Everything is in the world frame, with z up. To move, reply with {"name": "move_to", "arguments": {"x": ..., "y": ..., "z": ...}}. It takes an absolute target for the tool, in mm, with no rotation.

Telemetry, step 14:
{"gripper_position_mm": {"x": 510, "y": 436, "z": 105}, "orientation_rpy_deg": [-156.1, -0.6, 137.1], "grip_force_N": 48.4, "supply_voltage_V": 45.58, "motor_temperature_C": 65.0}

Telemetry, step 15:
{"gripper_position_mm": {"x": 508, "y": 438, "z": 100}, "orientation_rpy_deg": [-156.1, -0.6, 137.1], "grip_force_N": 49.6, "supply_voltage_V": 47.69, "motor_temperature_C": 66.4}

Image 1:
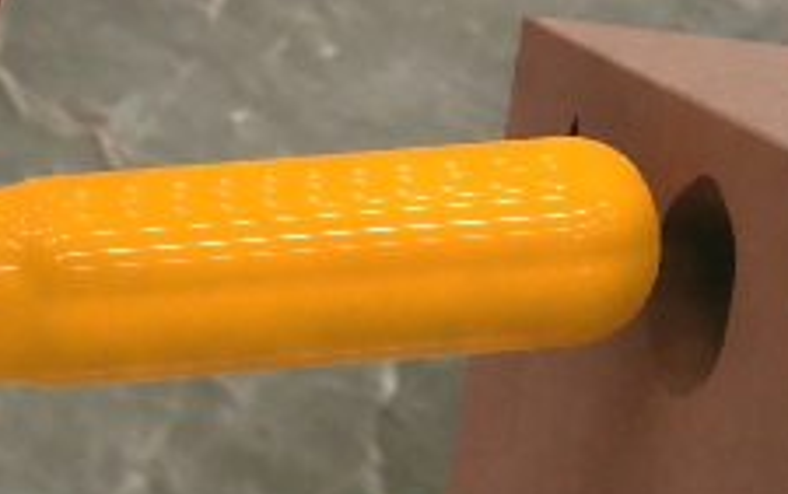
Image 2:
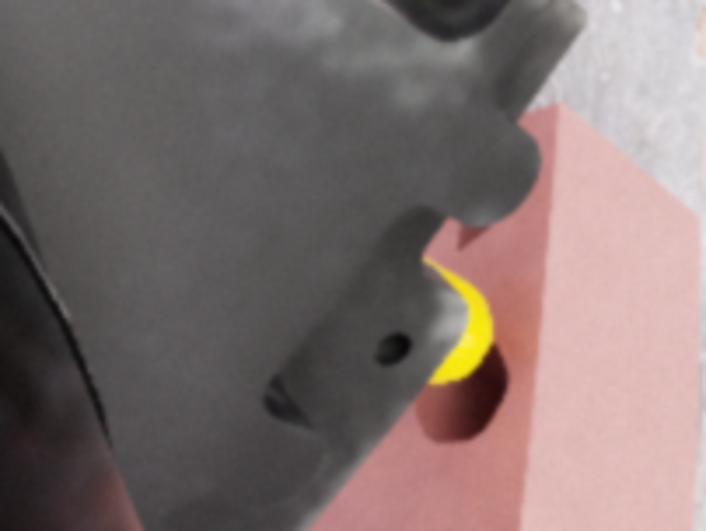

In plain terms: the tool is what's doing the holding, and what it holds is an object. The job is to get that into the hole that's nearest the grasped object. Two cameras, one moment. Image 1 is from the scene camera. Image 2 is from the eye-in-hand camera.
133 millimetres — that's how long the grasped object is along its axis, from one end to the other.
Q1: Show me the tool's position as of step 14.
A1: {"x": 510, "y": 436, "z": 105}
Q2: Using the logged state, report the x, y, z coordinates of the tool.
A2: {"x": 508, "y": 438, "z": 100}
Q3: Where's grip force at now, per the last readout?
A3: 49.6 N
